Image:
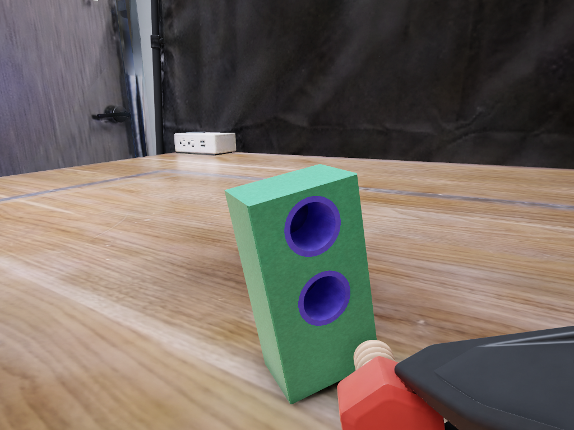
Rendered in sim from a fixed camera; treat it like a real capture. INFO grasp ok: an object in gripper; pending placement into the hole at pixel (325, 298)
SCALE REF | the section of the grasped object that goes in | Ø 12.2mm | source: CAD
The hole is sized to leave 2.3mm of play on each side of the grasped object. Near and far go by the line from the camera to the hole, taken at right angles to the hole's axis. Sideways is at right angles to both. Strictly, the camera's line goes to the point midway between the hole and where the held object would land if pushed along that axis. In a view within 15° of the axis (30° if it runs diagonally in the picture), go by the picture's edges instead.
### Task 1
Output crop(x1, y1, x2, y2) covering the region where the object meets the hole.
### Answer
crop(210, 120, 520, 430)
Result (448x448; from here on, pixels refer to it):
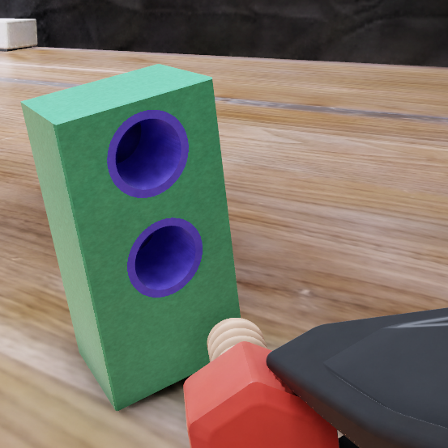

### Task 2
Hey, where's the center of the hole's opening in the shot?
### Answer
(166, 258)

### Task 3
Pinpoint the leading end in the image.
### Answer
(235, 341)

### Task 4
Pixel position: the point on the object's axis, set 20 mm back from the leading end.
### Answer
(250, 400)

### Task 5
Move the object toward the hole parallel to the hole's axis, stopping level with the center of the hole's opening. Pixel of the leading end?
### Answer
(182, 292)

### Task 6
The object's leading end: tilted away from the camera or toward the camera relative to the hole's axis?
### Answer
Away

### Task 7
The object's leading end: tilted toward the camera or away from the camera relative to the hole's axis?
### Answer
Away

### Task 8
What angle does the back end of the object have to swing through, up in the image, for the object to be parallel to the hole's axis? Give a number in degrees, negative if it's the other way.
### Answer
16.6

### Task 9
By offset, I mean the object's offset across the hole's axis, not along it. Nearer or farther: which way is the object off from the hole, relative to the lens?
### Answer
Farther

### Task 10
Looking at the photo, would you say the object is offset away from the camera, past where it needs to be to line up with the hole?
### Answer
Yes
